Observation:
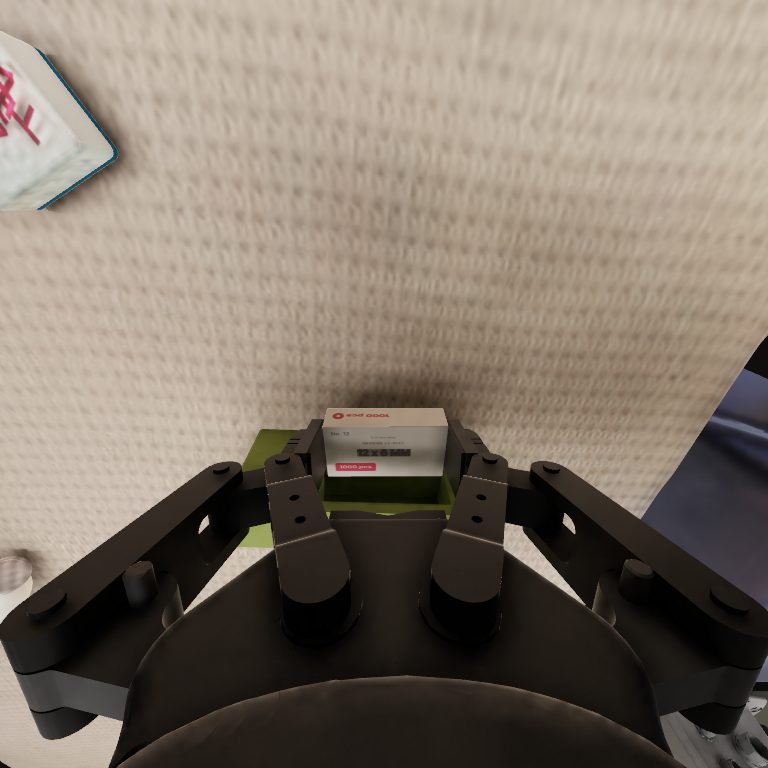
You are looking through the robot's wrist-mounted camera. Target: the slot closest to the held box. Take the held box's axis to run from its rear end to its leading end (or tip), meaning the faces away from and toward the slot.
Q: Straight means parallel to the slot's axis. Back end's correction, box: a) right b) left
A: a

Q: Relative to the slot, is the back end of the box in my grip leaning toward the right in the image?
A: No

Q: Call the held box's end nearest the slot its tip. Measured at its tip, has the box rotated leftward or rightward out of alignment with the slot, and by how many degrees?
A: Rightward, 4°

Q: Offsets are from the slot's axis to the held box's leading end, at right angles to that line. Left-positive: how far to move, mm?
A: -1 mm

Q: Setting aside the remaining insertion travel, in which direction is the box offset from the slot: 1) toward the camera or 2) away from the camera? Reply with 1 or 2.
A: 2

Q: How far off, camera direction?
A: 10 mm too far from the camera.
